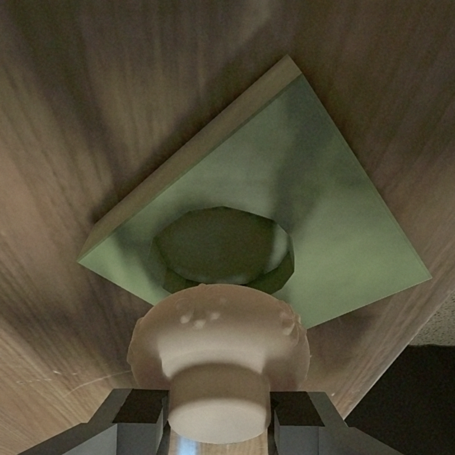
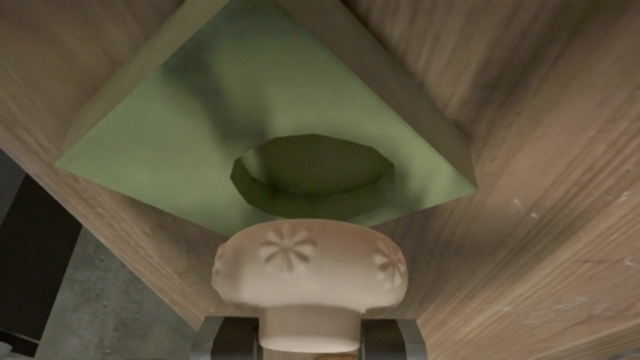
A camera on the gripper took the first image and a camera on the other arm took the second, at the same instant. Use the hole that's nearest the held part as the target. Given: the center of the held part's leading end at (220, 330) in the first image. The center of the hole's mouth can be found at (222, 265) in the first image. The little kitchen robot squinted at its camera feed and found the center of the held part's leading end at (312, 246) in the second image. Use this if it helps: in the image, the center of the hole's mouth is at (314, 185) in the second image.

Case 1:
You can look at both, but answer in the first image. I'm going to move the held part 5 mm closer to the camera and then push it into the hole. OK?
Not yet. Tilt the held part's back end 4.4° farther from the camera, pivoting on its leading end. Then make that move, and push it straight in.
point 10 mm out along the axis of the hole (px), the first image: (222, 287)
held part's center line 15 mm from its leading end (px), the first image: (220, 377)
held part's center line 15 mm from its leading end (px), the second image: (310, 299)
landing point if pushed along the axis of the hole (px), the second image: (315, 177)
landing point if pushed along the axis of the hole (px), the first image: (221, 274)
